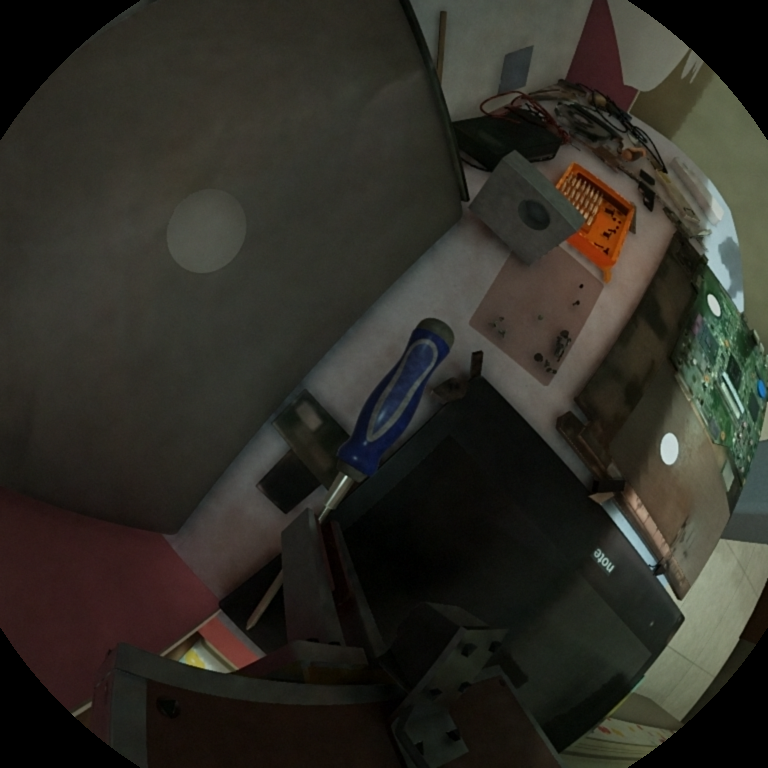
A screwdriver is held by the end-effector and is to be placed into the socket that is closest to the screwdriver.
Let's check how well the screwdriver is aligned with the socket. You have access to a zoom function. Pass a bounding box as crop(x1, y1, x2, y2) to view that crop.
crop(320, 160, 710, 550)
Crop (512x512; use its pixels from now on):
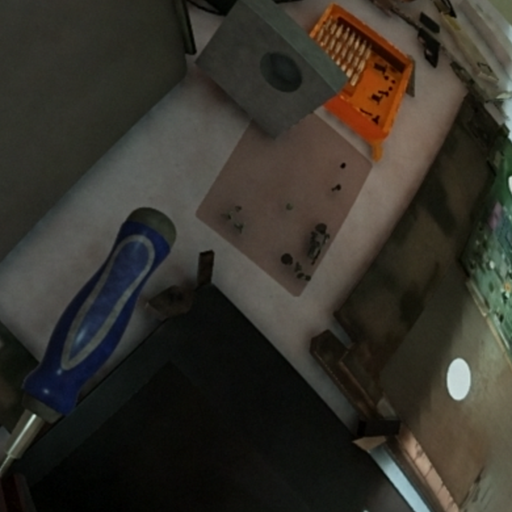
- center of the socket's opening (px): (280, 72)
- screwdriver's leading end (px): (158, 217)
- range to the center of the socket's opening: 25.3 cm
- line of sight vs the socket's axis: 40°
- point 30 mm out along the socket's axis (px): (256, 96)
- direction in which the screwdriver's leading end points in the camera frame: [0.52, -0.81, 0.26]
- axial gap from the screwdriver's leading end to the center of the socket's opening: 122.9 mm
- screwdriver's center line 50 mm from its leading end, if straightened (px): (78, 303)
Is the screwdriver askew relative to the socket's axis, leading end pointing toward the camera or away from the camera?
away
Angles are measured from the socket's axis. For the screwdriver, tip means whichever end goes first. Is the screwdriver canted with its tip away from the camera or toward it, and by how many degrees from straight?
Tip away from the camera, 7°
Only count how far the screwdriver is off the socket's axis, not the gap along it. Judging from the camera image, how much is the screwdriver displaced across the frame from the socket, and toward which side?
5.6 mm toward the right
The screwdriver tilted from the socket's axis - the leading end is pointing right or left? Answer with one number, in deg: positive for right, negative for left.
-10
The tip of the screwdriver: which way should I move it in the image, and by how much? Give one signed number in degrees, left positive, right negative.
-10°
